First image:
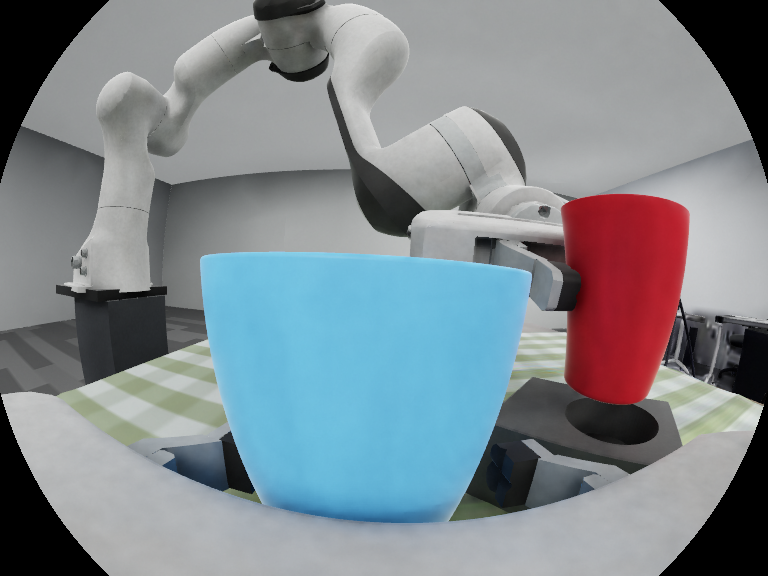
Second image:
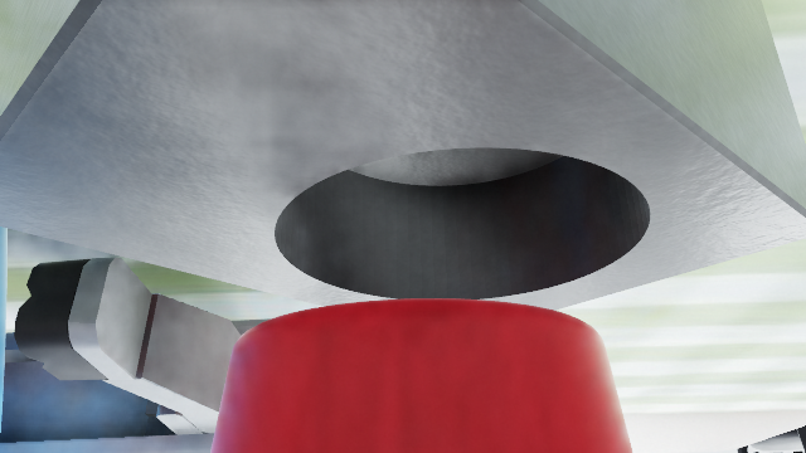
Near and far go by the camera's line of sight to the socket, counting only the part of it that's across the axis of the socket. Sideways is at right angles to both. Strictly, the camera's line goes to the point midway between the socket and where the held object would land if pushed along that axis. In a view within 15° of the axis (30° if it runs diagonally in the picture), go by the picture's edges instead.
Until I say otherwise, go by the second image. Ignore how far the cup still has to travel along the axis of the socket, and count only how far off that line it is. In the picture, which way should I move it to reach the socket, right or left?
right
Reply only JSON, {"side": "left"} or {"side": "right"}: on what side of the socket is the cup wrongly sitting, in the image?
{"side": "left"}
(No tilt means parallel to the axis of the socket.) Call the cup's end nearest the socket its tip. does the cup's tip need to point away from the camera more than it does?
yes
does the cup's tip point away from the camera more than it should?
no
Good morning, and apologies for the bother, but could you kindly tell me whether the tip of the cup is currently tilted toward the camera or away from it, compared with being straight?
Toward
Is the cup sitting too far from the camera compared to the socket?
No
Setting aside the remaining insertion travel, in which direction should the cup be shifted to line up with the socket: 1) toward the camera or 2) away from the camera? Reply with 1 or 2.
2
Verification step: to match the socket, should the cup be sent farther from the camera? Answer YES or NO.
YES
